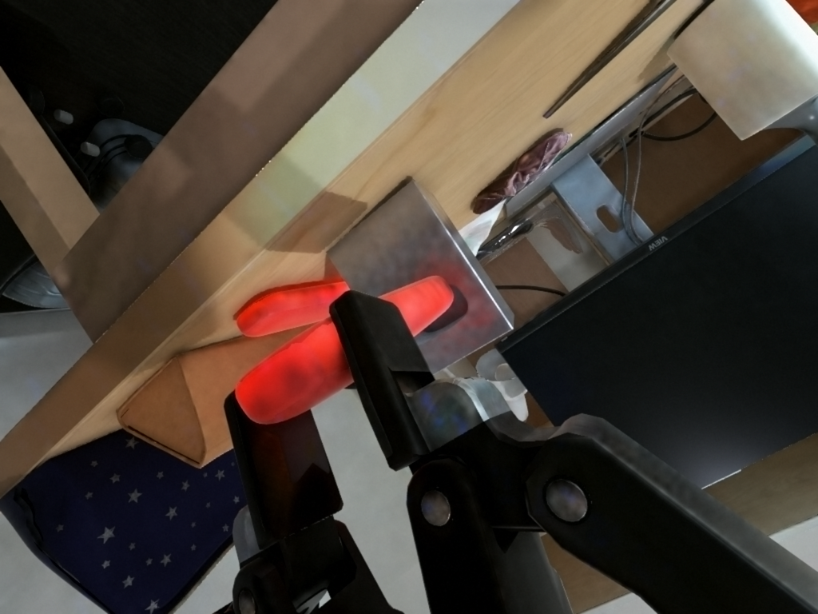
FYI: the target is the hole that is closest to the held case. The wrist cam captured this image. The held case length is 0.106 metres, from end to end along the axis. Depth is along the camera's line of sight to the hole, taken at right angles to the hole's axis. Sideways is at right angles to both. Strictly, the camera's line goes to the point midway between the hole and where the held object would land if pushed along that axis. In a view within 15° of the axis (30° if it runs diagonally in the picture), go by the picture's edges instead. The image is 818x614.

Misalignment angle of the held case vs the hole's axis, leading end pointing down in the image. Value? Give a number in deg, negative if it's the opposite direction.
-1.2
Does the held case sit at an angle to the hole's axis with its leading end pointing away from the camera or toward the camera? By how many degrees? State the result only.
away, 0.3 degrees
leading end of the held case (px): (414, 308)
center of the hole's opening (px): (429, 316)
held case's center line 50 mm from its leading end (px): (377, 330)
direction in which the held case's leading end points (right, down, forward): [0.28, -0.15, 0.95]
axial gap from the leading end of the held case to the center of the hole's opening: 28.6 mm
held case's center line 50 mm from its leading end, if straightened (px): (375, 328)
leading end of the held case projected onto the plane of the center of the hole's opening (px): (428, 301)
